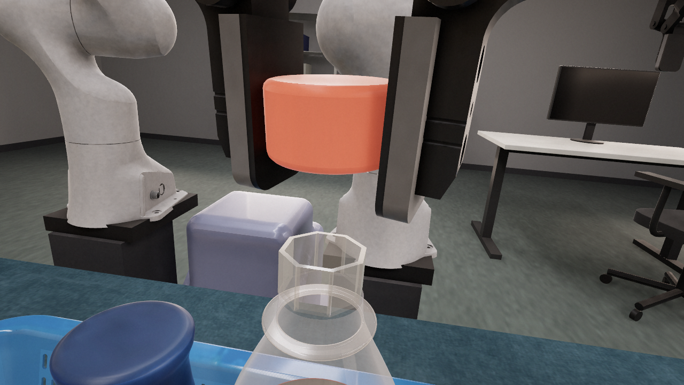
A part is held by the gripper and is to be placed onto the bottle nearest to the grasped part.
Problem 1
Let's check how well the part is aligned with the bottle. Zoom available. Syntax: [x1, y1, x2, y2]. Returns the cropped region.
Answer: [210, 0, 540, 330]
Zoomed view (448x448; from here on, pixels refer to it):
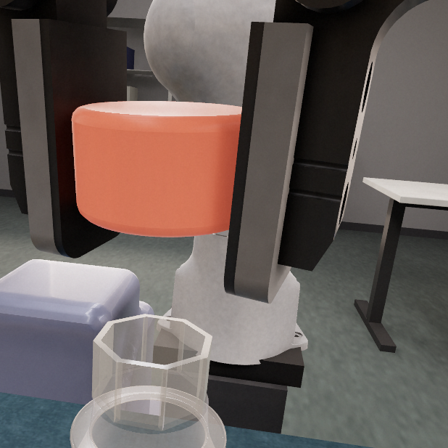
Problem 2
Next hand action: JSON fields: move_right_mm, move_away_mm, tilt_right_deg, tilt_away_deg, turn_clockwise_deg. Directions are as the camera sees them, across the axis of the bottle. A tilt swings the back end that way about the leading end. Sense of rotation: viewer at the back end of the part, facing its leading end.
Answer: {"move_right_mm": -0.8, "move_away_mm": 7.2, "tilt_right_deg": 3, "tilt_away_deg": 5, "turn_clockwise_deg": 0}
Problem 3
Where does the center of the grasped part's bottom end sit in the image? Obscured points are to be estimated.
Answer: (166, 210)
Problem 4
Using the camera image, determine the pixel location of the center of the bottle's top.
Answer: (154, 338)
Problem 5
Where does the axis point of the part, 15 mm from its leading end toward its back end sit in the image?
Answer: (167, 118)
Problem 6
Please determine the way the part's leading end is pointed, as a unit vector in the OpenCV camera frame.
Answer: [-0.02, 0.92, 0.39]
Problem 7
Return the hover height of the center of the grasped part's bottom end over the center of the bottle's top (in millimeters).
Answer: 27.3 mm
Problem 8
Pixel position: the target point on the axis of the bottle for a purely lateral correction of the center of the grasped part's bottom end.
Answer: (162, 202)
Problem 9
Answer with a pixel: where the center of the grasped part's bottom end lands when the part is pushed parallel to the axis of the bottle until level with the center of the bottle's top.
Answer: (157, 355)
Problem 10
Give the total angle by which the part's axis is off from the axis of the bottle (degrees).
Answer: 6 degrees
